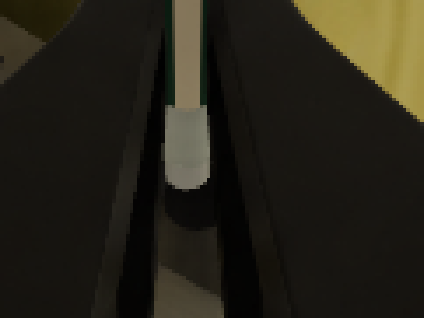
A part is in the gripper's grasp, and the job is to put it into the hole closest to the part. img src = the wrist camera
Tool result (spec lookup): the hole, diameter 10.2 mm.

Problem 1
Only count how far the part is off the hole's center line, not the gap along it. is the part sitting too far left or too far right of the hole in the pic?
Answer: too far left
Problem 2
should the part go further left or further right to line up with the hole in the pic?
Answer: further right
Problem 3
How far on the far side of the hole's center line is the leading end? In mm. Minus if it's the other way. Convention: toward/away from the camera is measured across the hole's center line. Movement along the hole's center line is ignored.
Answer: 3
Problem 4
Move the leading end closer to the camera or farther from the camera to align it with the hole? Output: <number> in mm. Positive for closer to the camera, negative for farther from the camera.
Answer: 3
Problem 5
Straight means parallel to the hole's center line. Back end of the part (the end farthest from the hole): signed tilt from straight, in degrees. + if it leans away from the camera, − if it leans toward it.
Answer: 14°
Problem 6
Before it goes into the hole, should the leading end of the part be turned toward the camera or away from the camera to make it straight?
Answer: away
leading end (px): x=187, y=175
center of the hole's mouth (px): x=197, y=199
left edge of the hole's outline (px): x=162, y=199
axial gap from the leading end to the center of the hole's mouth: 3 mm
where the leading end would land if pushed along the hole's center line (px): x=187, y=184
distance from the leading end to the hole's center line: 3 mm
